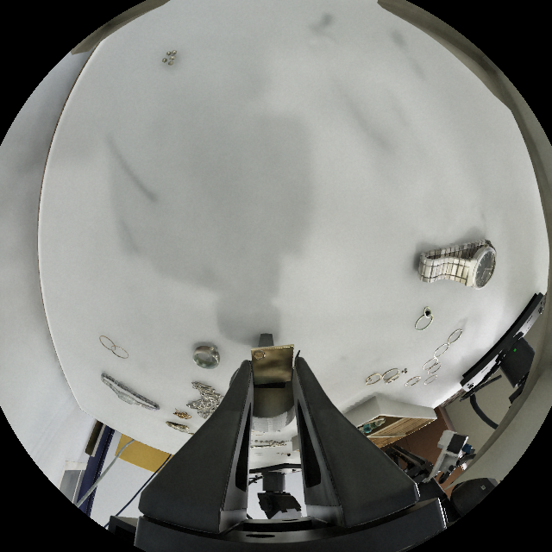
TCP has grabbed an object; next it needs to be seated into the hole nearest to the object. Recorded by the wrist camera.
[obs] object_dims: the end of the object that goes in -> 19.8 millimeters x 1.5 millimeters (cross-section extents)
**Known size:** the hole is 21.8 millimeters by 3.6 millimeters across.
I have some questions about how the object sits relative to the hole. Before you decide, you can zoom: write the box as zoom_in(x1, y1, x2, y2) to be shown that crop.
zoom_in(210, 320, 310, 420)
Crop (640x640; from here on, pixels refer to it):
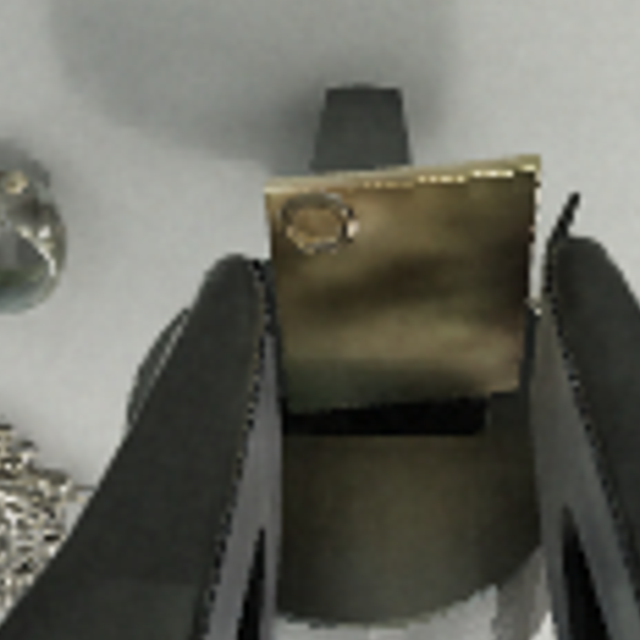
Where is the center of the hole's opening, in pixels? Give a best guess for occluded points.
(356, 418)
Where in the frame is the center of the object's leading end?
(405, 398)
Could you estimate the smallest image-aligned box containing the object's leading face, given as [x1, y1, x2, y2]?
[292, 377, 518, 417]
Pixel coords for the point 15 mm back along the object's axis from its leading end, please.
(395, 298)
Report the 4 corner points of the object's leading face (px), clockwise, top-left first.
(292, 403), (515, 377), (518, 391), (294, 417)
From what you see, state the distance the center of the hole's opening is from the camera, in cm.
11.7 cm
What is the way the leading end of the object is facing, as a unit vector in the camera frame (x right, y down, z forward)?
[0.04, 0.86, 0.50]
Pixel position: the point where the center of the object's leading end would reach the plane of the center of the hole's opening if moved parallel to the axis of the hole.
(405, 408)
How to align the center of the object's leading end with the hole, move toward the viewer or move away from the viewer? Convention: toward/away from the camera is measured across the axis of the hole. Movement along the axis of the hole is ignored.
Toward
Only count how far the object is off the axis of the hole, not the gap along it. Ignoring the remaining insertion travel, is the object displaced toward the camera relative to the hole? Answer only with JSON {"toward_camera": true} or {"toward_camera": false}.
{"toward_camera": false}
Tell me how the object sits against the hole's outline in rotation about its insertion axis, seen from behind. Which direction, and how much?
Counterclockwise, 6 degrees
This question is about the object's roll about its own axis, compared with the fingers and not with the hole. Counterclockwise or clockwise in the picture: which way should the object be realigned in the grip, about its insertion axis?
clockwise
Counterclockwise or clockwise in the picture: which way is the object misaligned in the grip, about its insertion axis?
counterclockwise
